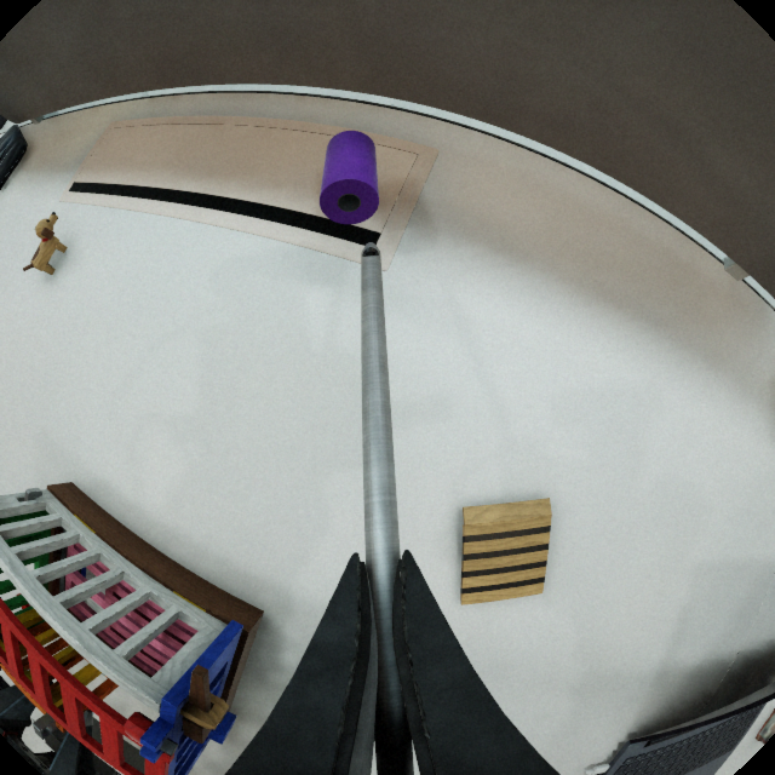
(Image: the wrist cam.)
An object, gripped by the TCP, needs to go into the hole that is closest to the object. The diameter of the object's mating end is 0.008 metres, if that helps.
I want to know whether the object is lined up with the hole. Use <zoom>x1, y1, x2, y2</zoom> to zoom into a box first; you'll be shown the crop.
<zoom>280, 160, 450, 330</zoom>
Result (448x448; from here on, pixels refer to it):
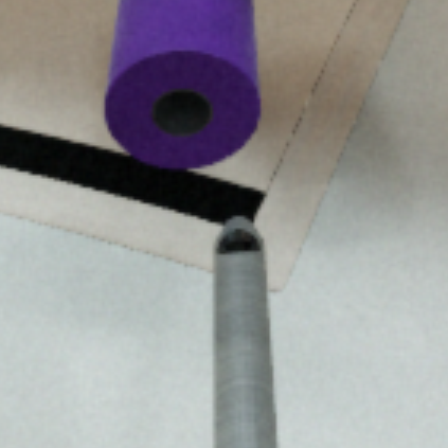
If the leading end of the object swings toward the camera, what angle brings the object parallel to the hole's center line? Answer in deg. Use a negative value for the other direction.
11
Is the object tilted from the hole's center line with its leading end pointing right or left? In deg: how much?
1° right
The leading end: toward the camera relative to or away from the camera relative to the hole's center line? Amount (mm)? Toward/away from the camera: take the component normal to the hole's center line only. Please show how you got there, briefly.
Leading end at (238, 227), hole at (182, 112)
Gap along the axis ≈ 34.5 mm
Pushed straight in, it lands at (234, 104)
Its miss has a component of 7.9 px toward the camera
Scale that way ≈ 4.16 px/mm
Offset = 7.9 / 4.16 = 1.9 mm
So: 1.9 mm toward
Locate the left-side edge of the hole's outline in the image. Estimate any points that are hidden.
(153, 113)
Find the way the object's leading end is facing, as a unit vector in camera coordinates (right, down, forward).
[-0.05, -0.82, 0.57]
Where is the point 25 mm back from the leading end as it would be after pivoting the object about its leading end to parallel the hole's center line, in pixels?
(243, 344)
